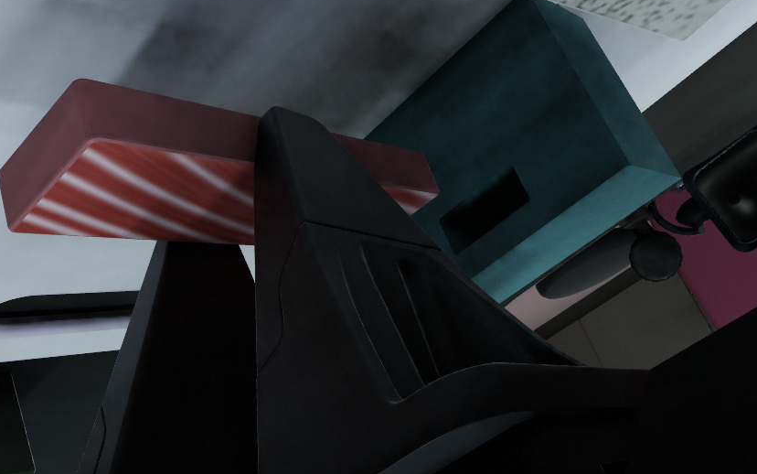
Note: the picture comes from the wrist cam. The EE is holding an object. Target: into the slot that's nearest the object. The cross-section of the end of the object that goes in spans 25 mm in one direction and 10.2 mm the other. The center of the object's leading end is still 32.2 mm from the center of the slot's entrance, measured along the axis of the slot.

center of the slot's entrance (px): (482, 210)
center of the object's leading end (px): (393, 203)
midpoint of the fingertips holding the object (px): (241, 160)
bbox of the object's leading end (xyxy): [347, 151, 443, 252]
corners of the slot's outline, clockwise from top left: (438, 219), (510, 162), (530, 199), (455, 256)
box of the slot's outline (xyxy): [438, 162, 530, 256]
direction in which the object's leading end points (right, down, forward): [0.59, 0.08, 0.81]
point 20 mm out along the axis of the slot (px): (431, 204)
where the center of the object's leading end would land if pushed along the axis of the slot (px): (480, 212)
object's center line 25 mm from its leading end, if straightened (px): (305, 194)
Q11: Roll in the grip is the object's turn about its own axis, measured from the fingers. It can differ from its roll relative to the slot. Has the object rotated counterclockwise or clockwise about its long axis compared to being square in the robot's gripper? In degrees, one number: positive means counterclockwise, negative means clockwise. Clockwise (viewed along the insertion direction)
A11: -3
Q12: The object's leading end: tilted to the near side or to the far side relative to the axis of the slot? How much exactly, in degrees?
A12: 1° to the far side
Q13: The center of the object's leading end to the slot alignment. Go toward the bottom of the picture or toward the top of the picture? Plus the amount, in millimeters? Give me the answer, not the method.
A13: 0.7 mm up
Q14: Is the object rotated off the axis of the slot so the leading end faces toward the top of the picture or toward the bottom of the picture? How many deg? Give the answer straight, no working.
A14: 1° down
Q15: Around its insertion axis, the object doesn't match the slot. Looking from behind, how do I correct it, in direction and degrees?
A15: Counter-clockwise by 2°
